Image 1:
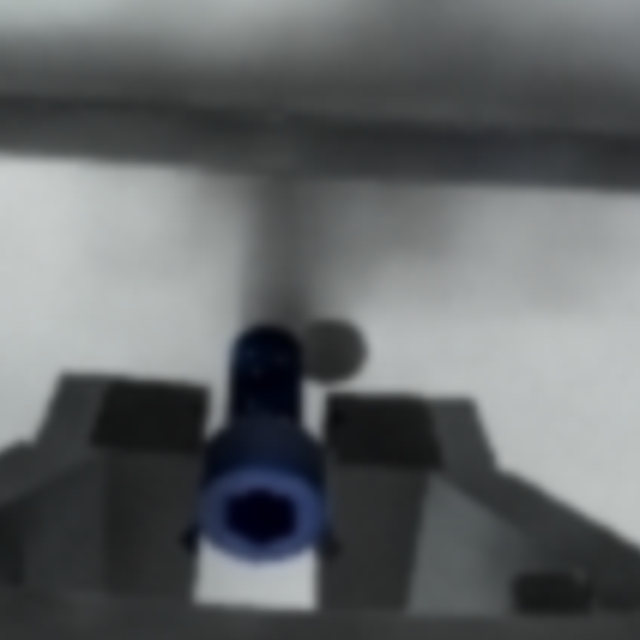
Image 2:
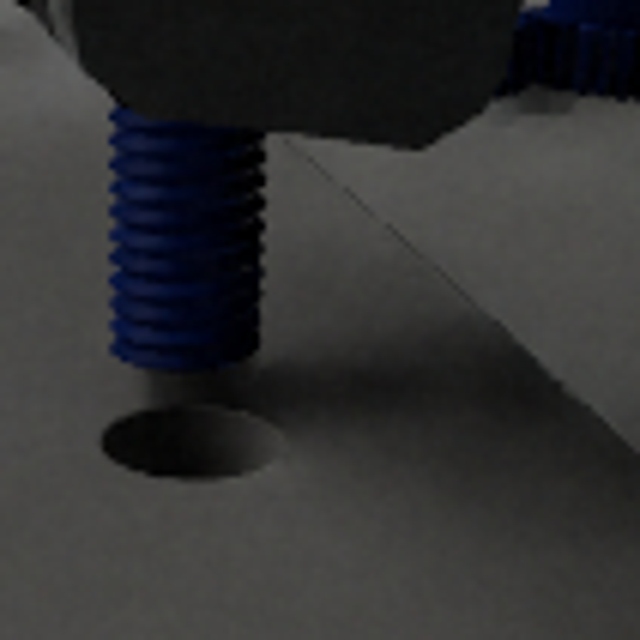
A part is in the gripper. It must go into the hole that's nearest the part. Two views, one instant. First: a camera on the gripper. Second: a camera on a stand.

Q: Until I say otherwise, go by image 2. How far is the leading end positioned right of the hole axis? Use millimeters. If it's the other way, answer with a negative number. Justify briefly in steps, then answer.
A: Leading end at [185, 347], hole at [193, 439]
Gap along the axis ≈ 2.1 mm
Pushed straight in, it lands at [185, 383]
Its miss has a component of 8.5 px left
Scale that way ≈ 19.17 px/mm
Offset = 8.5 / 19.17 = 0.4 mm
Answer: -0.4
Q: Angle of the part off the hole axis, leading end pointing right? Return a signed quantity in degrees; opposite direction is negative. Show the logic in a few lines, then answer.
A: Leading end at [185, 347]
10 mm back along its center line: [187, 169]
If it were straight, that would be at [185, 170]
The difference has a component of 2.0 px right
At about 19.63 px/mm, that's 2.0 / 19.63 = 0.1 mm
Its back end leans asin(0.1 / 10) = 1° that way, so its leading end points left
Answer: -1
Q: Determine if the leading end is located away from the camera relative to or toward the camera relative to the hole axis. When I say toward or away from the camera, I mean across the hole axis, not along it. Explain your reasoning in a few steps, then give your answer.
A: Image 2: leading end at [185, 347], hole at [193, 439]
Image 1: leading end at [266, 351], hole at [329, 353]
Let g be the gap along the axis, d the offset away from image 2's camera, and s the offset to the right in image 2
s ≈ -0.4 mm
In image 2 it looks 5.0 mm out along the axis: 0.91 g + 0.41 d = 5.0
In image 1 it looks -7.0 mm across the axis (right is positive): -0.93 d + 0.37 s = -7.0
Solving: g = 2.2 mm, d = 7.4 mm
Answer: Away
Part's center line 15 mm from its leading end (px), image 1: [264, 431]
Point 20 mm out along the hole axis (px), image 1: [337, 463]
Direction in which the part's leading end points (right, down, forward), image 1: [0.02, -0.39, 0.92]
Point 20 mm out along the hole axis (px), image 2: [195, 48]
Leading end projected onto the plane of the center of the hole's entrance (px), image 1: [266, 341]
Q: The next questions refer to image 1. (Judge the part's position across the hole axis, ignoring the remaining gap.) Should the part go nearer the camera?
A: No
